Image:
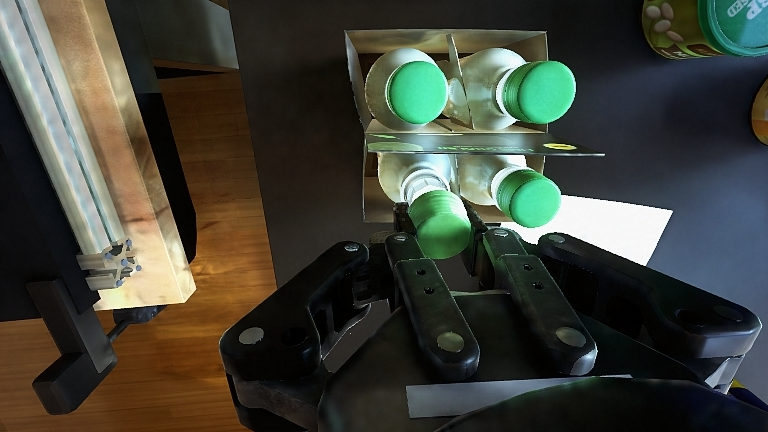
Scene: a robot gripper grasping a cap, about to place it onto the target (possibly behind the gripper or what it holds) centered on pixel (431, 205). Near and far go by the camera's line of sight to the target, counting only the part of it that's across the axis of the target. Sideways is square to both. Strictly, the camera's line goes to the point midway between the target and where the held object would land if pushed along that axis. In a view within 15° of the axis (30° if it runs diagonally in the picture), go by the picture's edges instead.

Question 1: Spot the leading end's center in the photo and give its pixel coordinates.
(435, 213)
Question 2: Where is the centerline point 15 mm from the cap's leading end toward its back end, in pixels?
(441, 234)
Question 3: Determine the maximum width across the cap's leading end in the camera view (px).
57 px
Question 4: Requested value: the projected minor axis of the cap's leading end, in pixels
45 px
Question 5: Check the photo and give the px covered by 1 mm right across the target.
2.1
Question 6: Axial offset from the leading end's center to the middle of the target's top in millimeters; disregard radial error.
8 mm
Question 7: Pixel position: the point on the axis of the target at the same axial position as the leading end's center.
(433, 211)
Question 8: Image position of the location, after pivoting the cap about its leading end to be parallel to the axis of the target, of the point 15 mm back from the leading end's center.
(441, 226)
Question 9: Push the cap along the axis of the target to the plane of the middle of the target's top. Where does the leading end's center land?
(432, 208)
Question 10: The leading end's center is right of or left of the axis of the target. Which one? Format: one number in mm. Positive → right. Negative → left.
0
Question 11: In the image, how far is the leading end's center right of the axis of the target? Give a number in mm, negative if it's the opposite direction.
0
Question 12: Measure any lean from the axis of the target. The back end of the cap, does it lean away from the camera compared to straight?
Yes
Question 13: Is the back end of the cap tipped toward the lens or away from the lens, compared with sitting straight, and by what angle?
Away from the lens, 14°
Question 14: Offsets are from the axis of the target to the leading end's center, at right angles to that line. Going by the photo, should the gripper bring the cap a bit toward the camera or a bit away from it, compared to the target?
A bit toward the camera, 2 mm.
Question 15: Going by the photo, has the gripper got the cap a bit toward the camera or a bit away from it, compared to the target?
A bit away from the camera, 2 mm.
